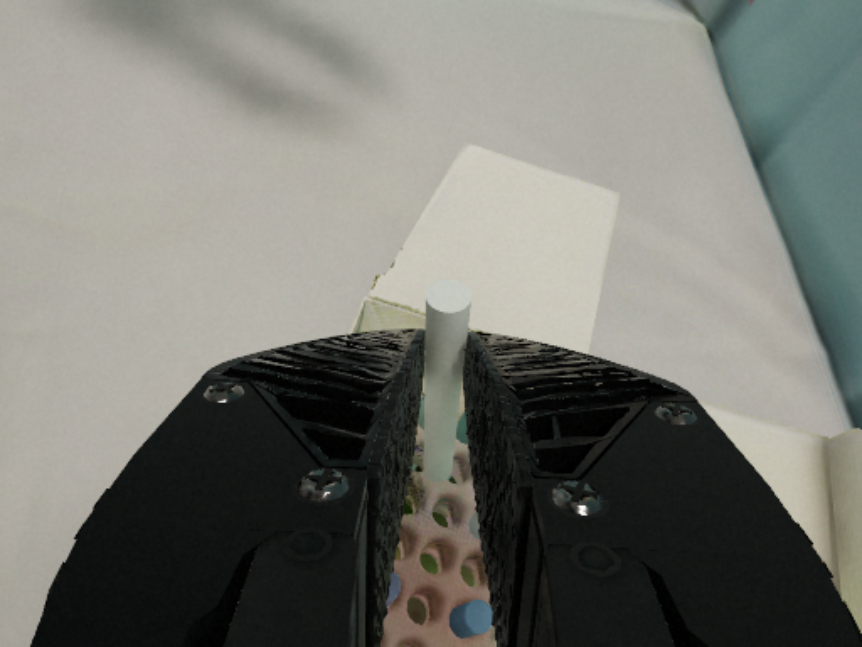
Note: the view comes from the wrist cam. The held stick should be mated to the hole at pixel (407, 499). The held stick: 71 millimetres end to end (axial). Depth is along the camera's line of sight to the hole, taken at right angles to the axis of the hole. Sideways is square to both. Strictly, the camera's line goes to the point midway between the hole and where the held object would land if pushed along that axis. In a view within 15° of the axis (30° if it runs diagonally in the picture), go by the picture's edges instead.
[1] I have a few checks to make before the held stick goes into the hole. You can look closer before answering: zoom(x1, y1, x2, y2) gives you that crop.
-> zoom(340, 380, 510, 550)
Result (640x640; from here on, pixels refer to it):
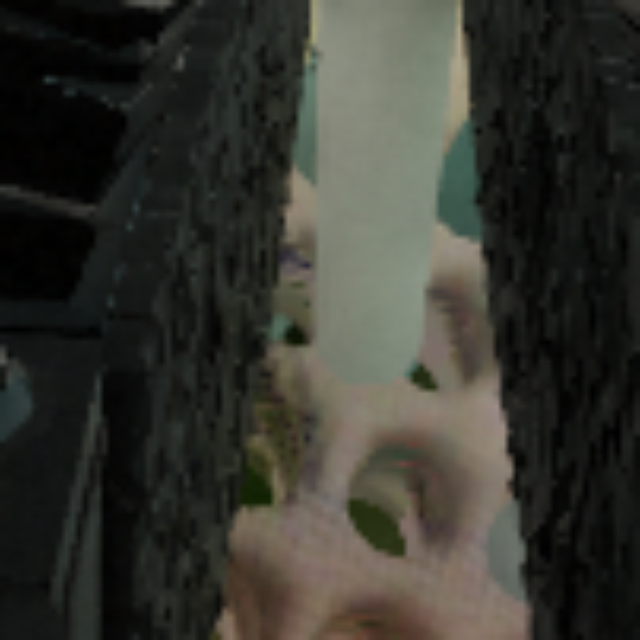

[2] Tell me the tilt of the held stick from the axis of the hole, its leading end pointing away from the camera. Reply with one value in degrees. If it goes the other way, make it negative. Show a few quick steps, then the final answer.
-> Leading end at (367, 338)
30 mm back along its center line: (381, 118)
If it were straight, that would be at (452, 198)
The difference has a component of 36.8 px farther from the camera
At about 14.89 px/mm, that's 36.8 / 14.89 = 2.5 mm
Its top leans asin(2.5 / 30) = 5° that way, so its leading end points closer to the camera
So: -5

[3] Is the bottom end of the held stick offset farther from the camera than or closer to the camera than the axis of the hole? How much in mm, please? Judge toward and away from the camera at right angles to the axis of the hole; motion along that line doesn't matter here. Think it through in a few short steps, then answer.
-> Leading end at (367, 338), hole at (253, 451)
Gap along the axis ≈ 22.0 mm
Pushed straight in, it lands at (320, 416)
Its miss has a component of 65.0 px farther from the camera
Scale that way ≈ 12.31 px/mm
Offset = 65.0 / 12.31 = 5.3 mm
So: 5.3 mm farther

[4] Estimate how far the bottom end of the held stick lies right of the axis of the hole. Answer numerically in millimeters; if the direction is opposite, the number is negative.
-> 3.3

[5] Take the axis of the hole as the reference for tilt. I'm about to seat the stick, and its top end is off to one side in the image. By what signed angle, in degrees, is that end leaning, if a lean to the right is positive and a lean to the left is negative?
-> -12°

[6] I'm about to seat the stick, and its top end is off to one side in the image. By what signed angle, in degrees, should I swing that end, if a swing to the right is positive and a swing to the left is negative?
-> 12°
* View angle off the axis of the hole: 15°
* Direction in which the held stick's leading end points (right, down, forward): [-0.02, 0.65, 0.76]
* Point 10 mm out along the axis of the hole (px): (270, 419)
